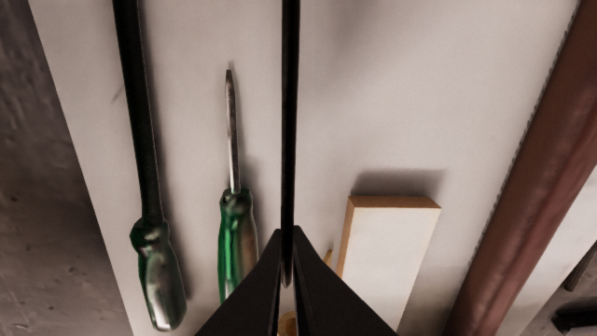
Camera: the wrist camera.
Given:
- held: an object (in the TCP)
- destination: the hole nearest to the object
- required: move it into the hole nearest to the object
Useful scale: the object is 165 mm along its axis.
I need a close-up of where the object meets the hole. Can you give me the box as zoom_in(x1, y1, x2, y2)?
zoom_in(230, 216, 350, 336)
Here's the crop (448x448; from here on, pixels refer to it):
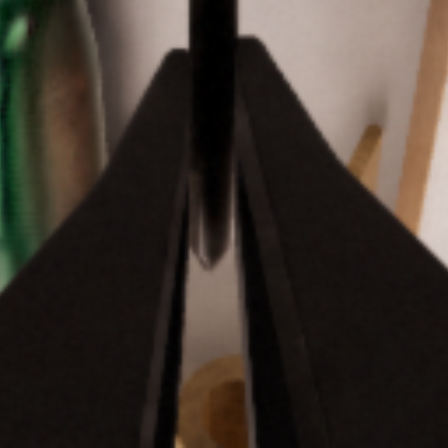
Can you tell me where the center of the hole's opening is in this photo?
(235, 413)
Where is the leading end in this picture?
(209, 266)
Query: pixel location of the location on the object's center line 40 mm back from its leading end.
(213, 23)
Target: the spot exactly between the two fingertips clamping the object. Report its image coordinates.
(212, 78)
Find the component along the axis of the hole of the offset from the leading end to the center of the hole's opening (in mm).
21.9 mm
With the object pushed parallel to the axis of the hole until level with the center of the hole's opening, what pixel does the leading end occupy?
(207, 366)
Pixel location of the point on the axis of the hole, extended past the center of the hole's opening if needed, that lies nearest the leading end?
(239, 310)
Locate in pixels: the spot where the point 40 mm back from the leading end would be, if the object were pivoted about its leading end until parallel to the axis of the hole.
(214, 41)
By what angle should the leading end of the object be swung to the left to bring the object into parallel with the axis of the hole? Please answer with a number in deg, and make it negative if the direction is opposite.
0
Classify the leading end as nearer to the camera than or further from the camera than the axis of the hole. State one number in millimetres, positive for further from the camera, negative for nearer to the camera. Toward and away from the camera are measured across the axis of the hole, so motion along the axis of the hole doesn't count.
+6.8
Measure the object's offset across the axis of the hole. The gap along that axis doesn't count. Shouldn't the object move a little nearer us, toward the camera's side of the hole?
Yes
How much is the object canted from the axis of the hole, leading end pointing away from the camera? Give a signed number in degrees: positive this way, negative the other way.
-6
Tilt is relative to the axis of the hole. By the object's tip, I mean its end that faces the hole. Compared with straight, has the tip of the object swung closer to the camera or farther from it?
closer
